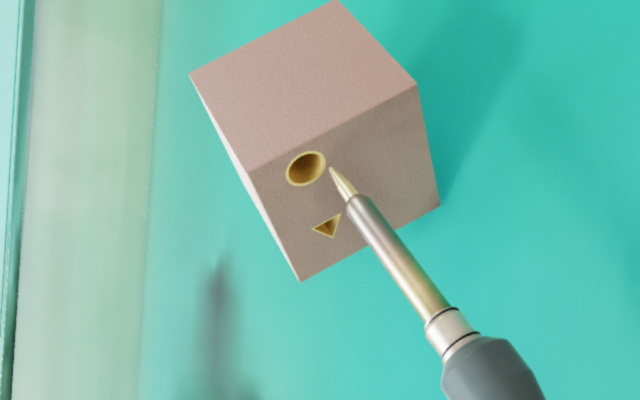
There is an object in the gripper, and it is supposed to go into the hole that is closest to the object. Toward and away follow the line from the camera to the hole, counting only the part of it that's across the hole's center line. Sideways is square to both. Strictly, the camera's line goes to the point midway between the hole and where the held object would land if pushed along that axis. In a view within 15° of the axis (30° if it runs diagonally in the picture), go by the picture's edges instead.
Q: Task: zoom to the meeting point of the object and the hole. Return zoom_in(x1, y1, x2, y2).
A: zoom_in(280, 120, 400, 240)
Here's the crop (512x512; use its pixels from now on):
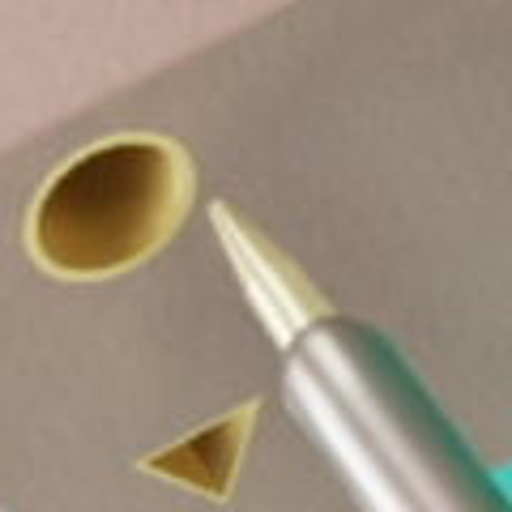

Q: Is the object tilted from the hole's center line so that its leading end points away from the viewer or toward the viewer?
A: toward

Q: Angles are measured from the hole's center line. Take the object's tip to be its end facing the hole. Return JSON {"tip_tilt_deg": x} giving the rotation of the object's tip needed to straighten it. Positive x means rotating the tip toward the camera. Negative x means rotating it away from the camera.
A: {"tip_tilt_deg": -8}

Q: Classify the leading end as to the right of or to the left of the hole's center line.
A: right

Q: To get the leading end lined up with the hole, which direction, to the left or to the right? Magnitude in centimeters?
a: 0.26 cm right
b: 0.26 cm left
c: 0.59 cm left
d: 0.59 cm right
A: c
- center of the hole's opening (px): (110, 208)
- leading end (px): (213, 202)
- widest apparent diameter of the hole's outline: 160 px
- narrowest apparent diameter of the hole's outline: 110 px
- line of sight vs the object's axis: 55°
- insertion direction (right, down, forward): [-0.42, -0.63, 0.65]
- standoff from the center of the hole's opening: 0.34 cm
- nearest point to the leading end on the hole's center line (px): (131, 239)
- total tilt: 8°
